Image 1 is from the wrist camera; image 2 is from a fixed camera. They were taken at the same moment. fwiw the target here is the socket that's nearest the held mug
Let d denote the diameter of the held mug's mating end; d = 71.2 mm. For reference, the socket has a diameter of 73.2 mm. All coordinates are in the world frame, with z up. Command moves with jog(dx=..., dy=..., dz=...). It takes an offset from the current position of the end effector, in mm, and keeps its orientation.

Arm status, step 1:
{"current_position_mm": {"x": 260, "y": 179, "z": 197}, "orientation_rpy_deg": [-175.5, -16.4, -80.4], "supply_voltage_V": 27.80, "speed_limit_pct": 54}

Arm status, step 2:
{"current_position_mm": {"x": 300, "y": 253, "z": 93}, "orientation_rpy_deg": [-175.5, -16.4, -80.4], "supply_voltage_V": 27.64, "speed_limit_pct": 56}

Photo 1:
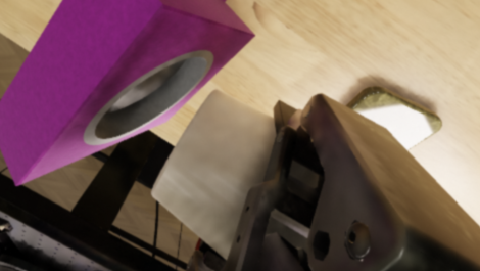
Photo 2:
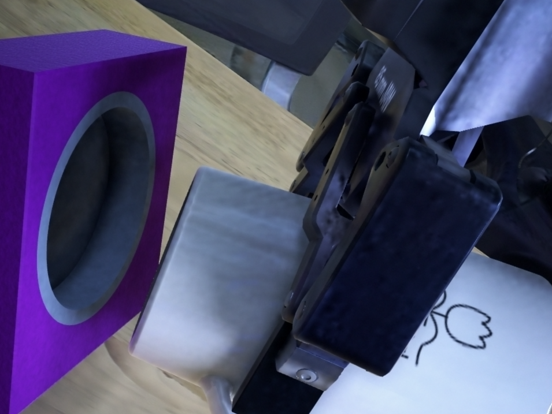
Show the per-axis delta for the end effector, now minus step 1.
{"x": 40, "y": 74, "z": -104}
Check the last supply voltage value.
27.64 V
